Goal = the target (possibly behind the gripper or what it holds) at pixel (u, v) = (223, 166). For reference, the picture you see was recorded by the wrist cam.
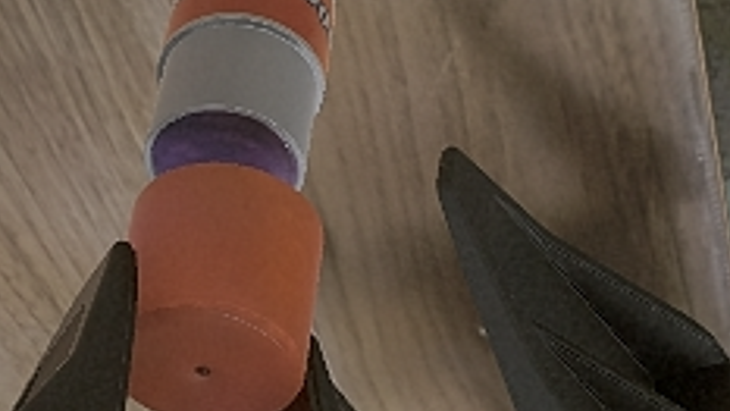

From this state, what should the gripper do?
Shift the gripped component 2.3 mm left and 5.7 mm away from the camera. Then slide it straight on.
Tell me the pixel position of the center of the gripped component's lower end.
(227, 230)
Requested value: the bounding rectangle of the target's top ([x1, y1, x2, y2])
[142, 106, 304, 222]
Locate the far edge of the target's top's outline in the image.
(213, 221)
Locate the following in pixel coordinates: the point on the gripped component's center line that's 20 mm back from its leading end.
(207, 342)
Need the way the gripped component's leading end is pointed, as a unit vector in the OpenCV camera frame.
[0.09, -0.73, 0.68]
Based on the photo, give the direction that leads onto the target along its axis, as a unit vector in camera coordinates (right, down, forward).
[0.10, -0.72, 0.69]
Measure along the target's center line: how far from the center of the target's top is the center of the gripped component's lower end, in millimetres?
17.8 mm
